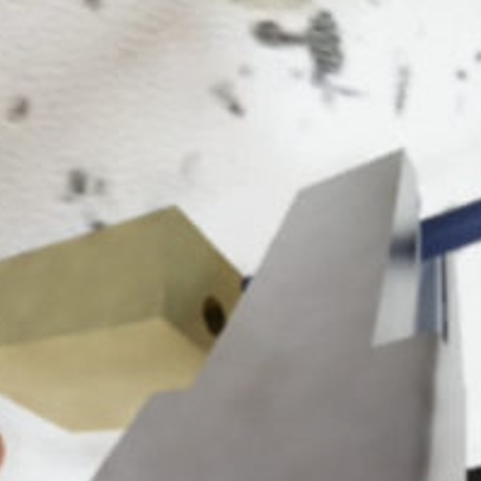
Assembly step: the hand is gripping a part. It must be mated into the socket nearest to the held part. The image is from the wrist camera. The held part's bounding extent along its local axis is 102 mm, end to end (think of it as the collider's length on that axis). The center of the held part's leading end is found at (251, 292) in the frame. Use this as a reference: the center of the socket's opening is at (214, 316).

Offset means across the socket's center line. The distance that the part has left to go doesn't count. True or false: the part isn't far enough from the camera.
False
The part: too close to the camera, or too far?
Too far
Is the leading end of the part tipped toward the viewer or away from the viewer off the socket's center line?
away
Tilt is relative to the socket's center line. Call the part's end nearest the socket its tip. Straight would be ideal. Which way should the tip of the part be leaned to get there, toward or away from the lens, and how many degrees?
Toward the lens, 7°
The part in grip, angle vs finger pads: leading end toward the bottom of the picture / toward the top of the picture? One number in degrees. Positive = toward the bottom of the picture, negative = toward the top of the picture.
0
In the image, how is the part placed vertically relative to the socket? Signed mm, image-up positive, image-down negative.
+2 mm
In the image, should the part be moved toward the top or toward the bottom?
Bottom
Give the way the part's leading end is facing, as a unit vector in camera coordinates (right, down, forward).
[-0.80, 0.39, 0.45]
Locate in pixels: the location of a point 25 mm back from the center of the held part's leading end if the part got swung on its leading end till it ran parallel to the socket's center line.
(423, 241)
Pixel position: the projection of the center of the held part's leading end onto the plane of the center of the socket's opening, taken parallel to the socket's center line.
(218, 301)
